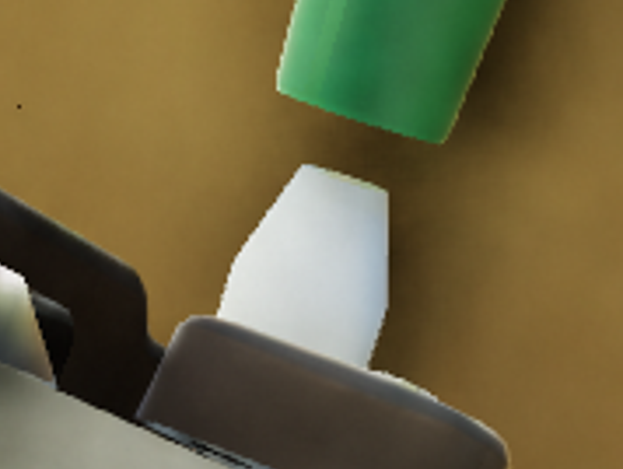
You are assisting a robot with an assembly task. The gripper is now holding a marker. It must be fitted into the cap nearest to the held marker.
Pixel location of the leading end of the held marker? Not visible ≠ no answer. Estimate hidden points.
(345, 178)

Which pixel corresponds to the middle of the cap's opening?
(359, 116)

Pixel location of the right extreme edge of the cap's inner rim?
(437, 142)

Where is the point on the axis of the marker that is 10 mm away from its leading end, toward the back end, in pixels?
(310, 283)

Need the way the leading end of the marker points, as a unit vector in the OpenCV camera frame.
[0.30, -0.94, -0.16]

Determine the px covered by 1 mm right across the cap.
11.2

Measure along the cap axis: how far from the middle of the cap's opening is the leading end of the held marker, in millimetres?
5.7 mm

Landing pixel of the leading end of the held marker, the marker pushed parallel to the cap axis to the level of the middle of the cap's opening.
(365, 118)

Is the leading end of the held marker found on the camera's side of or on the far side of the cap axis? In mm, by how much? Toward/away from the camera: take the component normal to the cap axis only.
Can't tell exactly from this view: somewhere between 7.0 mm to the camera's side and 19.0 mm to the far side. A closer look or another angle would help.

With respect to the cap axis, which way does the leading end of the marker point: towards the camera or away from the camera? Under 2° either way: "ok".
ok

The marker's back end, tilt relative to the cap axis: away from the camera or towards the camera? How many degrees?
1° away
